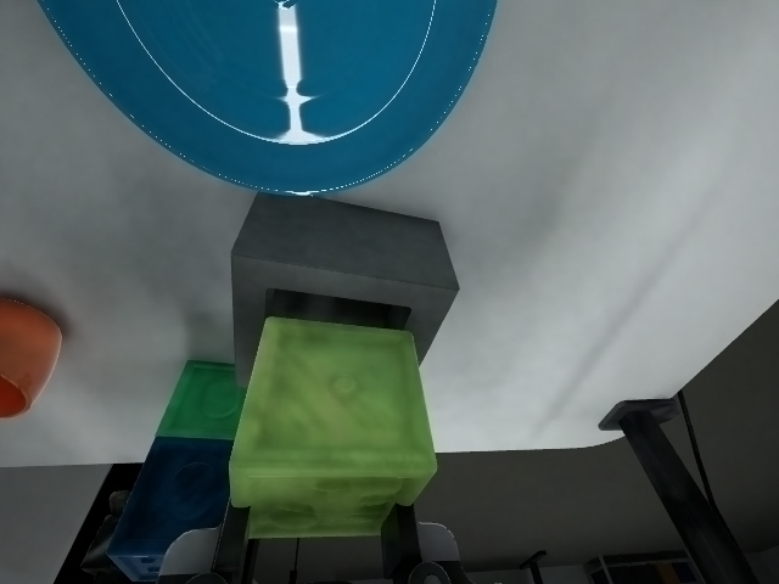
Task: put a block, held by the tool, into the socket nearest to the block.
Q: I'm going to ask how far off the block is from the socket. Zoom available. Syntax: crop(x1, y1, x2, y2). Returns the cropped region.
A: crop(120, 154, 550, 584)
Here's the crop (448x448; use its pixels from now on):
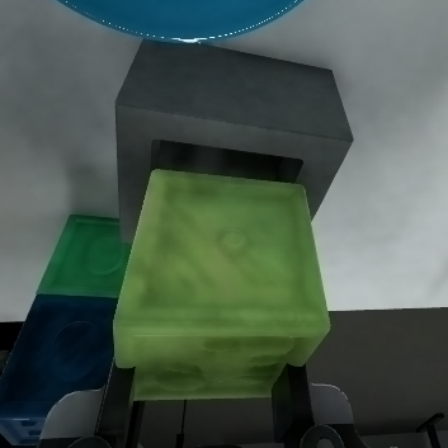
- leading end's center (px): (220, 221)
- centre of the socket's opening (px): (220, 197)
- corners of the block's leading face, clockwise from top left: (151, 165), (305, 182), (271, 263), (147, 256)
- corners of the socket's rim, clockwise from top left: (151, 137), (304, 159), (270, 241), (147, 230)
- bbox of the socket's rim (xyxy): [147, 137, 304, 241]
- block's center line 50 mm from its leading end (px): (214, 357)
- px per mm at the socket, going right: 2.5
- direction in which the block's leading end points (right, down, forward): [-0.09, -0.65, 0.76]
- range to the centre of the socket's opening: 15.8 cm
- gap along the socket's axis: 10 mm
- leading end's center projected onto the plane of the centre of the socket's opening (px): (222, 202)
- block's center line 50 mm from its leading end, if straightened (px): (211, 359)

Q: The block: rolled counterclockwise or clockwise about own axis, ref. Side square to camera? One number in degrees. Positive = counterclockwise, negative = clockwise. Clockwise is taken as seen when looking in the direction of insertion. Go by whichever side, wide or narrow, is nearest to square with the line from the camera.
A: -7

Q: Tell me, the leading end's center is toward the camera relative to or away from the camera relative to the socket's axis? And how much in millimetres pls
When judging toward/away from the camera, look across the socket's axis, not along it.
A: away, 3 mm

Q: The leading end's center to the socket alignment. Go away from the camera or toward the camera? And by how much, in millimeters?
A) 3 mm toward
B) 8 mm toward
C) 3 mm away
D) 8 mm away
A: A

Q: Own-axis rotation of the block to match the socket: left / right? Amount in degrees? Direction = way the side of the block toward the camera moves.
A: right, 1°

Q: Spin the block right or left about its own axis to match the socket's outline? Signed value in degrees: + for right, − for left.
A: +1

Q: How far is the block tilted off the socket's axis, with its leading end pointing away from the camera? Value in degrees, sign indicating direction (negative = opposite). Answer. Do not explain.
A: +2
